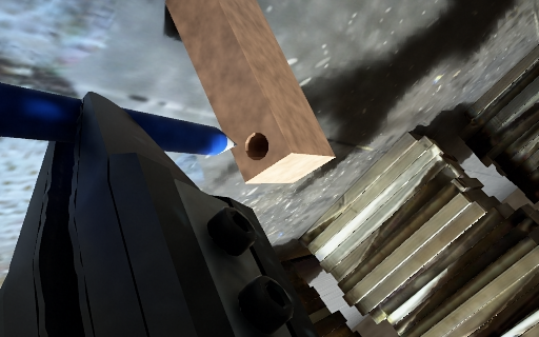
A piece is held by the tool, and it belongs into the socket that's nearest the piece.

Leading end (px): x=236, y=144
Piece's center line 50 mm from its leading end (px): x=127, y=128
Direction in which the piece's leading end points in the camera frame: [0.36, 0.02, 0.93]
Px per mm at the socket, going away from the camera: 2.7
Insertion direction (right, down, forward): [0.52, 0.02, 0.85]
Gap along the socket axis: 11 mm
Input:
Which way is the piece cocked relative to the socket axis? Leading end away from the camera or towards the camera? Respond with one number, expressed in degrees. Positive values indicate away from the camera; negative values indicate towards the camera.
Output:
10
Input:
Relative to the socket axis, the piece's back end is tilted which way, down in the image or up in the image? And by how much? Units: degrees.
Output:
Up, 1°
